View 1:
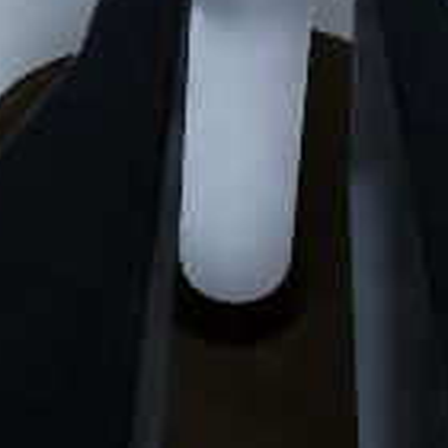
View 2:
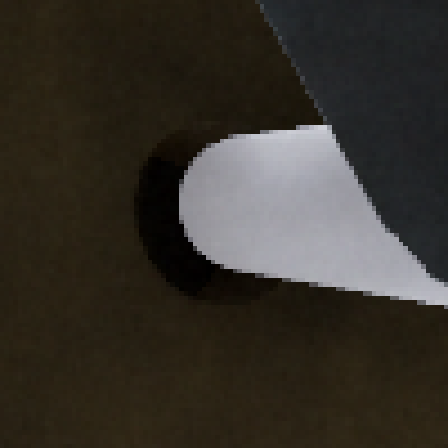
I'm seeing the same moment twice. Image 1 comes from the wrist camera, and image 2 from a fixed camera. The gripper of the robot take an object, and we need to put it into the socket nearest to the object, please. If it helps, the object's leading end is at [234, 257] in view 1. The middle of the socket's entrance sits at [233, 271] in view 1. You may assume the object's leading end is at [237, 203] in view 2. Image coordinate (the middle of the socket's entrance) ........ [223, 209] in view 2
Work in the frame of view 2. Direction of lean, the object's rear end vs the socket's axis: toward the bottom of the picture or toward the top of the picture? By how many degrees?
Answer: down, 8 degrees
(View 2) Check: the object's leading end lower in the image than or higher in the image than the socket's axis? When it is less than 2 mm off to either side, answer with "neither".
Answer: neither
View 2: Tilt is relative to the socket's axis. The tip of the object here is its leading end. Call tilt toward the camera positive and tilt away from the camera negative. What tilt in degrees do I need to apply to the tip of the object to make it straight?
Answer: +2°
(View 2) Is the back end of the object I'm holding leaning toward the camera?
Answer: Yes.
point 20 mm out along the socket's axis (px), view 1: [237, 164]
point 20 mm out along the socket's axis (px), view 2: [350, 169]
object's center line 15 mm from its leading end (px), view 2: [336, 204]
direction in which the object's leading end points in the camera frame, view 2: [-0.32, 0.14, 0.94]
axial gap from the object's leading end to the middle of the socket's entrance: 3.1 mm
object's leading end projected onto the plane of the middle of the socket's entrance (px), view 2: [222, 208]
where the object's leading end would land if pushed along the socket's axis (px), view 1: [234, 273]
